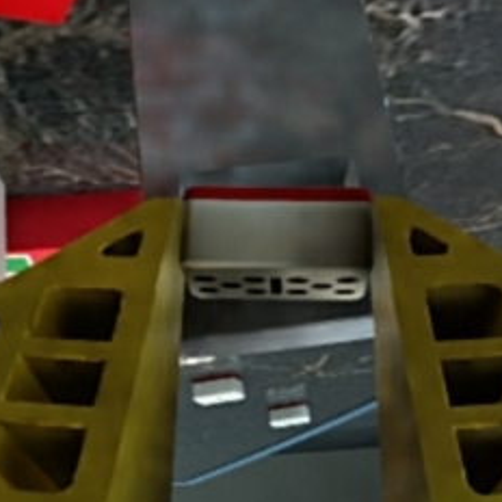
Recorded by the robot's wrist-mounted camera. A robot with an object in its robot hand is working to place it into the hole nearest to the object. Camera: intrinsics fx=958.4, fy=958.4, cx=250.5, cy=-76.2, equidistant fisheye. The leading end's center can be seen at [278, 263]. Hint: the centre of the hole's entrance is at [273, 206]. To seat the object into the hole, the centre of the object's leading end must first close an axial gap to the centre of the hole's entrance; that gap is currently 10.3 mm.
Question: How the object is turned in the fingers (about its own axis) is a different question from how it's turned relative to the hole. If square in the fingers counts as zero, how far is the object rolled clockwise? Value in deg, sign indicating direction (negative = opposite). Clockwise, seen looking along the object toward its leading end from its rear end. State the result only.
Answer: 1
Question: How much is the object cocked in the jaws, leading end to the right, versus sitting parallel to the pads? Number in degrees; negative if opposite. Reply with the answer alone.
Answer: 0
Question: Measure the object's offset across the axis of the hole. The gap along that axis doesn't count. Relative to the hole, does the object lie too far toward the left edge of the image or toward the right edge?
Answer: It lies too far toward the right edge.
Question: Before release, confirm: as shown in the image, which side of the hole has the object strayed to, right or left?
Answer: Right
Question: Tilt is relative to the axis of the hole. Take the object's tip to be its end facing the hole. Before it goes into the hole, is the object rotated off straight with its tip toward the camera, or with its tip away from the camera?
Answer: It's rotated with its tip away from the camera.
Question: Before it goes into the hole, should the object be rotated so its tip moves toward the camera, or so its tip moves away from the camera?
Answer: It should be rotated so its tip moves toward the camera.
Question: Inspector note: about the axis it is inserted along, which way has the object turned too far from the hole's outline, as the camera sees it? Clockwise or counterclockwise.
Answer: clockwise
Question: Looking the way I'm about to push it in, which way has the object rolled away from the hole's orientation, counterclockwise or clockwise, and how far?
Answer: Clockwise, 9°.
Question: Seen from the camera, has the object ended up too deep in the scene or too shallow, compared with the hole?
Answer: Too shallow
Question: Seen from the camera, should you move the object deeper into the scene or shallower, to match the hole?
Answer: Deeper
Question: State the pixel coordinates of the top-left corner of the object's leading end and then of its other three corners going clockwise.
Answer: [195, 225], [362, 226], [363, 301], [191, 299]
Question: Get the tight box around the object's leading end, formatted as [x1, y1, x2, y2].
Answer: [191, 225, 363, 301]
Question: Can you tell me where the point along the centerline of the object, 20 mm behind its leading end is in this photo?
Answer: [276, 229]
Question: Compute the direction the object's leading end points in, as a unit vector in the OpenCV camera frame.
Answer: [0.04, 0.58, 0.82]
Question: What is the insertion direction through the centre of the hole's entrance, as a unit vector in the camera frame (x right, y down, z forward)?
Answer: [-0.03, 0.63, 0.78]
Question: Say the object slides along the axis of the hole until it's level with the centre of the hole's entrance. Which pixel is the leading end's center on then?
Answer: [274, 281]
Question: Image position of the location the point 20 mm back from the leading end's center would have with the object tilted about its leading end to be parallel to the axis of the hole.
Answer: [285, 221]
